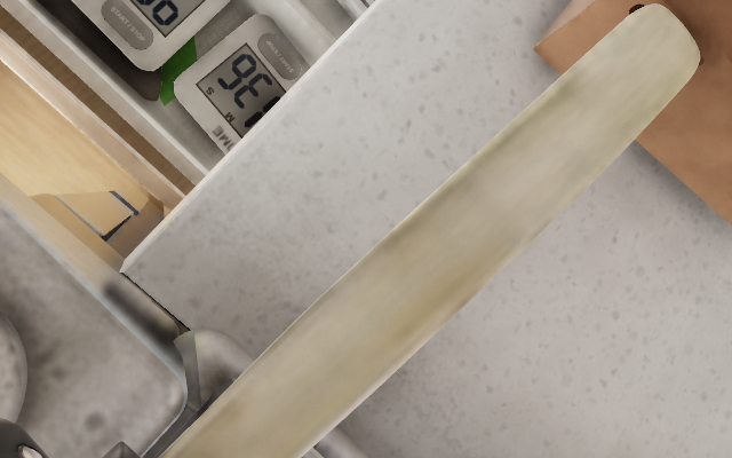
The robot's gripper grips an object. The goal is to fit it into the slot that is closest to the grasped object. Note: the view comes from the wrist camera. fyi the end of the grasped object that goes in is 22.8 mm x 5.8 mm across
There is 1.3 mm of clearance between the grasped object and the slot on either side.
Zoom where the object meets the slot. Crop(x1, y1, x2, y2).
crop(392, 0, 732, 340)
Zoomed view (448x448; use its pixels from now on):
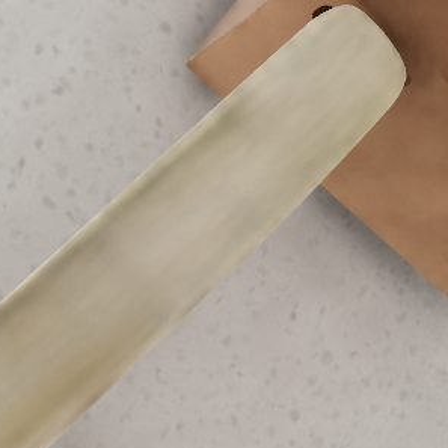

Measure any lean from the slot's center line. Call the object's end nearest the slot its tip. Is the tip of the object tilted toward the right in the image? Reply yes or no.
yes

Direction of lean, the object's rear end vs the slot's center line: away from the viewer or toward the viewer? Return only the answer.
Toward

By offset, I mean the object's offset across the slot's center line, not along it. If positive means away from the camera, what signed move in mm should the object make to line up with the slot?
+16 mm
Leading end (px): [379, 36]
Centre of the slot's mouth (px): [361, 48]
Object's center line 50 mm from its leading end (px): [210, 198]
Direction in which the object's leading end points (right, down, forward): [0.72, -0.66, 0.23]
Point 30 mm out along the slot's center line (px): [278, 154]
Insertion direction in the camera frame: [0.62, -0.77, 0.12]
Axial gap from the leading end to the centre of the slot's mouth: 6 mm
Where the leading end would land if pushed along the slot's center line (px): [397, 12]
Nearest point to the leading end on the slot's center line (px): [344, 70]
